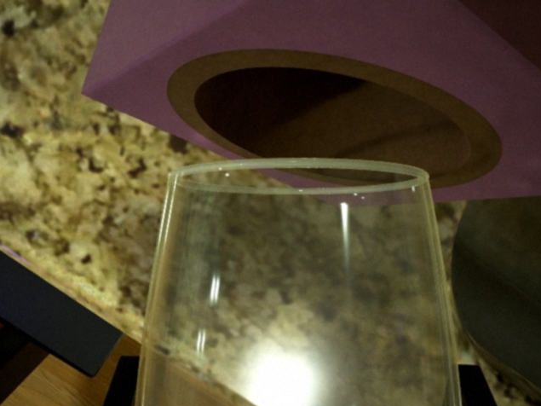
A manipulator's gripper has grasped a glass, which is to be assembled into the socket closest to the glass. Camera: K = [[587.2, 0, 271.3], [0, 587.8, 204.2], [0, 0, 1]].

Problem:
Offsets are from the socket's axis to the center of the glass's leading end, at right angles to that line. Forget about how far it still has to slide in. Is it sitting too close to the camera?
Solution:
Yes

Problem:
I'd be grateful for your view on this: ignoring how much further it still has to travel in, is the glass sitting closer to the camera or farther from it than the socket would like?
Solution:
closer

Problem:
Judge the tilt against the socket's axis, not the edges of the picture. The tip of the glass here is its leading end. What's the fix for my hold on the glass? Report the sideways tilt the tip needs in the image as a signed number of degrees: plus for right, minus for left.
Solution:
13°

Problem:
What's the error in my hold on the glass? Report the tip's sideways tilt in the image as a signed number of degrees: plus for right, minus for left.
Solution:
-13°

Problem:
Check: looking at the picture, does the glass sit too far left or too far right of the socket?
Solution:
Too far left

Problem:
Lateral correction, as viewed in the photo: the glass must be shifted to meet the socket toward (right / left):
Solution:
Right

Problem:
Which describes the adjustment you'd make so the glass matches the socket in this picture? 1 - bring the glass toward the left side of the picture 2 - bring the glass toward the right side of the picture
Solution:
2

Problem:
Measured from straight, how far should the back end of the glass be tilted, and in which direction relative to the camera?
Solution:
10°, toward the camera

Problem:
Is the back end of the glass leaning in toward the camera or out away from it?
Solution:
away

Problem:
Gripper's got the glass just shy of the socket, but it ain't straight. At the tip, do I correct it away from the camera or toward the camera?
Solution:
Away
